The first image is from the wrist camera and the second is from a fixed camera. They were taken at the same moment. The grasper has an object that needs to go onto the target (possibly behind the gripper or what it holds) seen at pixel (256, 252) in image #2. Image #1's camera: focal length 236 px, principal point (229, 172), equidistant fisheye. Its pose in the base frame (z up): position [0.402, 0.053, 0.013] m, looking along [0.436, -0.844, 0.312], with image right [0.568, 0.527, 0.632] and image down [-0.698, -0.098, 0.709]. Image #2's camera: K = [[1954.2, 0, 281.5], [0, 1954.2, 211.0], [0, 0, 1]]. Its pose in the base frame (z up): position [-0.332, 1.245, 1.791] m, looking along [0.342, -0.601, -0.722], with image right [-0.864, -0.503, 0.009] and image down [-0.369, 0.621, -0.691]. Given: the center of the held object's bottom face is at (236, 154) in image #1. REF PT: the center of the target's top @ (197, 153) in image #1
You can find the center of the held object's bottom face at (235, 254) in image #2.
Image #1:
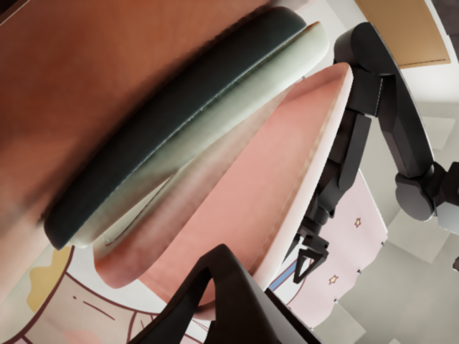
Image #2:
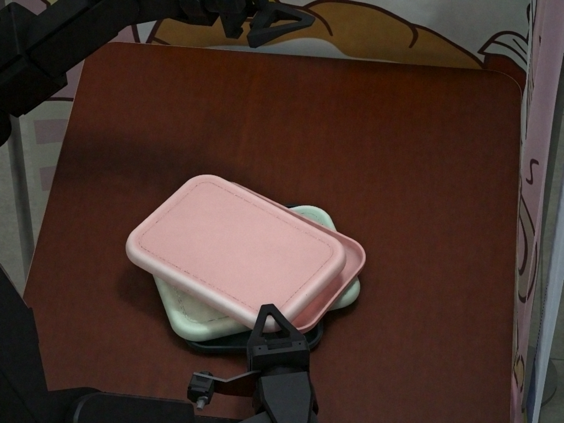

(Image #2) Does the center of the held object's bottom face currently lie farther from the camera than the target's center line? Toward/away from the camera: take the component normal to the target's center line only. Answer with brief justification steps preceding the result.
Image #2: leading end at (235, 254), target at (256, 252)
Image #1: leading end at (236, 154), target at (197, 153)
Let g be the gap along the axis, d the offset away from image #2's camera, and s the offset to the right in image #2
s ≈ -24.9 mm
In image #2 it looks -1.3 mm out along the axis: 0.68 g + 0.74 d + 0.01 s = -1.3
In image #1 it looks 21.7 mm out along the axis: 0.99 g - 0.17 d - 0.02 s = 21.7
Solving: g = 18.3 mm, d = -18.2 mm
Final answer: No
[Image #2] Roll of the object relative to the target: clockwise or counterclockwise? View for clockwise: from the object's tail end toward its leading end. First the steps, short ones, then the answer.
Across its leading end, its midline runs from (158, 211) to (316, 298)
Matched to the target, that would run from (155, 214) to (319, 295)
So it's rolled about 3° clockwise
Final answer: Clockwise
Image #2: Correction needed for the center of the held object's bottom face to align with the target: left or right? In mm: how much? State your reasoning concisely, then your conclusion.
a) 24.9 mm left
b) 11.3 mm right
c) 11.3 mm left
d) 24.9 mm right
Leading end at (235, 254), target at (256, 252)
Gap along the axis ≈ 18.4 mm
Pushed straight on, it lands at (236, 264)
Its miss has a component of 20.7 px left
Scale that way ≈ 0.83 px/mm
Offset = 20.7 / 0.83 = 24.9 mm
Final answer: d
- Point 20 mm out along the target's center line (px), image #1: (212, 170)
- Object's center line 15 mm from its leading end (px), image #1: (248, 168)
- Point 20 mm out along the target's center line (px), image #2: (256, 241)
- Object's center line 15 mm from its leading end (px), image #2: (235, 245)
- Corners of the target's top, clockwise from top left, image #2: (216, 172), (376, 250), (300, 339), (135, 255)
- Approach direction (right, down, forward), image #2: [-0.01, 0.69, 0.72]
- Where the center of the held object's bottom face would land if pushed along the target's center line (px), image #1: (222, 137)
